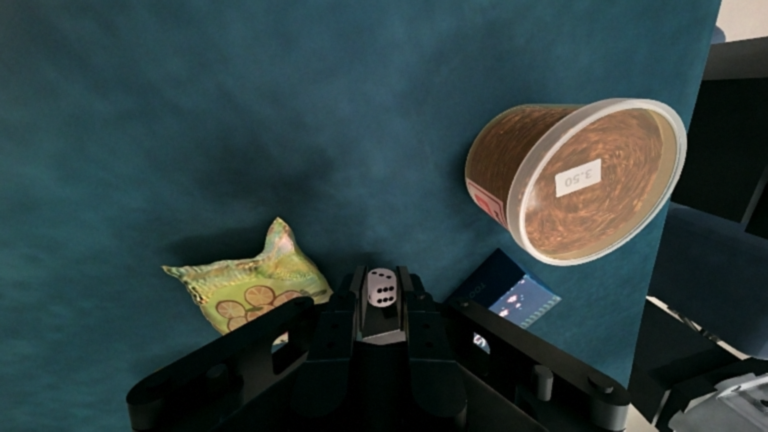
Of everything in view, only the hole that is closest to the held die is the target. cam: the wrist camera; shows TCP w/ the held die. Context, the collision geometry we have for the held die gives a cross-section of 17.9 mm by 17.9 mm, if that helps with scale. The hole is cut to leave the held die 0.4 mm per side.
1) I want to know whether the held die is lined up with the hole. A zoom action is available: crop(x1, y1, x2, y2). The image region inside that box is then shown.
crop(330, 240, 430, 340)
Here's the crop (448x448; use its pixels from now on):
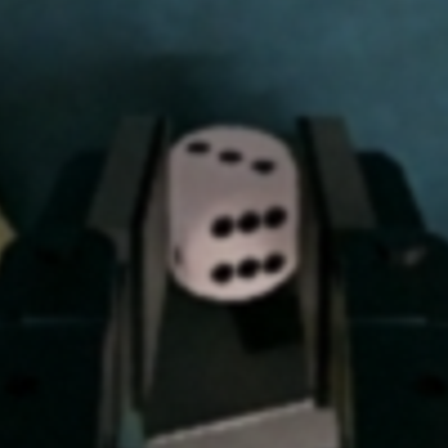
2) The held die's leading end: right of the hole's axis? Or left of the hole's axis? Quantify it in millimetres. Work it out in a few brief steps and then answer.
Leading end at (229, 261), hole at (286, 294)
Gap along the axis ≈ 10.4 mm
Pushed straight in, it lands at (229, 312)
Its miss has a component of 57.0 px left
Scale that way ≈ 6.48 px/mm
Offset = 57.0 / 6.48 = 8.8 mm
Final answer: 8.8 mm left
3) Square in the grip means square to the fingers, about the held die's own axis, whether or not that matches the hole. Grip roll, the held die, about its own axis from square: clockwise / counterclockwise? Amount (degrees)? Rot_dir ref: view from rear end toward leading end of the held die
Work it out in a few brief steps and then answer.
Across its leading end, its midline runs from (171, 272) to (285, 251)
Square in the fingers, that would run from (170, 261) to (288, 262)
So it's rolled about 18° counterclockwise
Final answer: 18 degrees counterclockwise
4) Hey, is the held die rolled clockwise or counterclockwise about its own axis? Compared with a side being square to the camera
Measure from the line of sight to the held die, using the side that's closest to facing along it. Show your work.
Across its leading end, its midline runs from (171, 272) to (285, 251)
Square to the camera, that would run from (170, 261) to (288, 262)
So it's rolled about 17° counterclockwise
Final answer: Counterclockwise
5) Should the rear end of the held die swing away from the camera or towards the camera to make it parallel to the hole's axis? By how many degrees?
9 degrees towards
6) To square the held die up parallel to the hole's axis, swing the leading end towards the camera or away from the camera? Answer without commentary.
Away
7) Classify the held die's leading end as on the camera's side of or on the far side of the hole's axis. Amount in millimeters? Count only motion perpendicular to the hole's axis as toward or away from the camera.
3.8 mm to the camera's side
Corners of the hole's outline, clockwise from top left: (214, 263), (323, 240), (364, 328), (245, 355)
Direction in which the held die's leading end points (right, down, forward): [-0.01, 0.95, 0.30]
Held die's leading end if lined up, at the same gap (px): (288, 244)
